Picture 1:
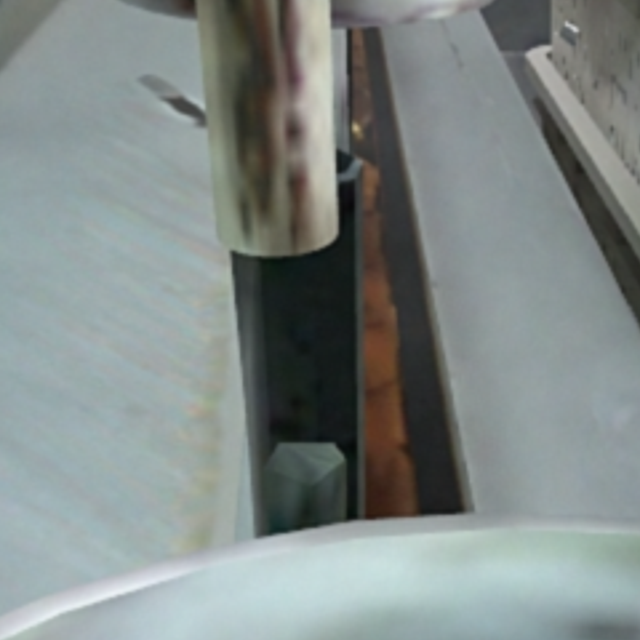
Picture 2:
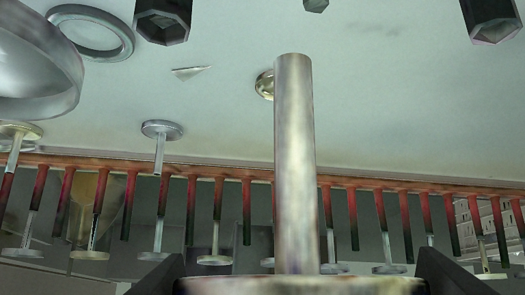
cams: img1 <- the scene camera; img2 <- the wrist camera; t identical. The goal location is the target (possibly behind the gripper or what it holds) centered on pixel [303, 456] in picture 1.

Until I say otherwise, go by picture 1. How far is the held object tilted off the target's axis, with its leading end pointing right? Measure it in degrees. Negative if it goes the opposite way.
1
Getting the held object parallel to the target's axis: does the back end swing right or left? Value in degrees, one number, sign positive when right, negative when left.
1
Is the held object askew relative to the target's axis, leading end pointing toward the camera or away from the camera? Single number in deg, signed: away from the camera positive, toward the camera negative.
2
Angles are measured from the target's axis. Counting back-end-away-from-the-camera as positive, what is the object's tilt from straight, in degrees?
-2 degrees
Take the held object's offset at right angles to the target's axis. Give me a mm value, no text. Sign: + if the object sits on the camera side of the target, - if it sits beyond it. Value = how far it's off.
-7.8
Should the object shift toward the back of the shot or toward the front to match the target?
Toward the front
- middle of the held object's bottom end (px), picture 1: (278, 232)
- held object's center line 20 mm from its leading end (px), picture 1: (265, 35)
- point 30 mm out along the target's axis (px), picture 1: (291, 185)
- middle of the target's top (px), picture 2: (315, 6)
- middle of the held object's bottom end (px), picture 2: (292, 63)
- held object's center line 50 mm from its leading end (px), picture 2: (296, 217)
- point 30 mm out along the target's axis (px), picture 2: (317, 83)
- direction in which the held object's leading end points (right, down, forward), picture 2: [0.00, -0.94, 0.34]
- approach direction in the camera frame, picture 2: [0.03, -0.93, 0.36]
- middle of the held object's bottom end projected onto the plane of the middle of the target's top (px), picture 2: (292, 7)
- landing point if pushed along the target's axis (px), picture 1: (287, 421)
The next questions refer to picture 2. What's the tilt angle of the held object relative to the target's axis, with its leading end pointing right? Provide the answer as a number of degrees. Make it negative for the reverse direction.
-1
